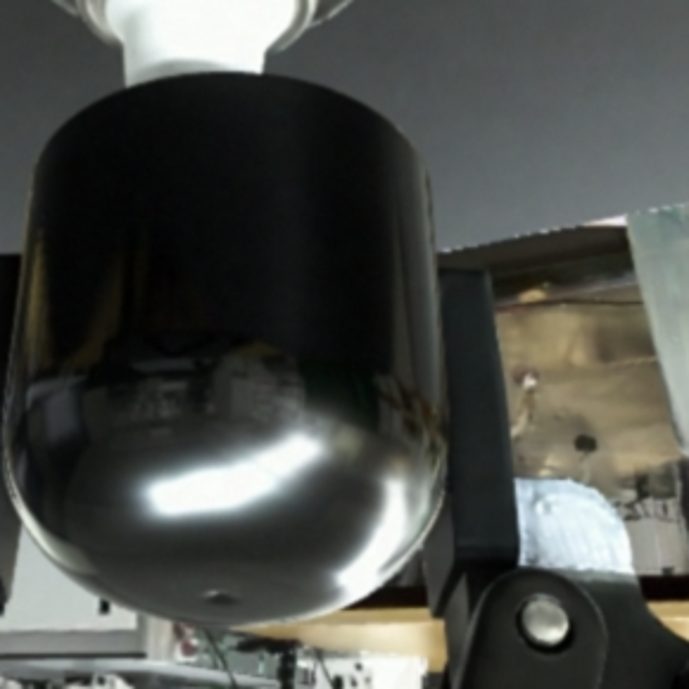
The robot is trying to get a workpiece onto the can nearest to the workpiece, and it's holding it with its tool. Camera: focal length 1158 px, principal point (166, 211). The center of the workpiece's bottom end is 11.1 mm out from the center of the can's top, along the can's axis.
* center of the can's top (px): (191, 93)
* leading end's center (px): (228, 207)
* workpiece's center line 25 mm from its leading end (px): (225, 372)
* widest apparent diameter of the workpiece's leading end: 400 px
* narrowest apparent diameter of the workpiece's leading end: 242 px
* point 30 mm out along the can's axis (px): (182, 311)
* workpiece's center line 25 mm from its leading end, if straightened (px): (223, 388)

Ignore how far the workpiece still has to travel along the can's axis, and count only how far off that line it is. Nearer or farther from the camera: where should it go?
nearer

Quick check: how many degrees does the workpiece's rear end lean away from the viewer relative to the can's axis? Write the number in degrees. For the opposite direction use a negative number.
-11.6

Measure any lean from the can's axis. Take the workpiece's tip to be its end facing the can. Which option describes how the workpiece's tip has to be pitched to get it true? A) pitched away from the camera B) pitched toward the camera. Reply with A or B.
B

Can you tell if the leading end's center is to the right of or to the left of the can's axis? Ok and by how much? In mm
right, 5.3 mm

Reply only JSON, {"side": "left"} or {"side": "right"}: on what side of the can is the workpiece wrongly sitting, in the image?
{"side": "right"}
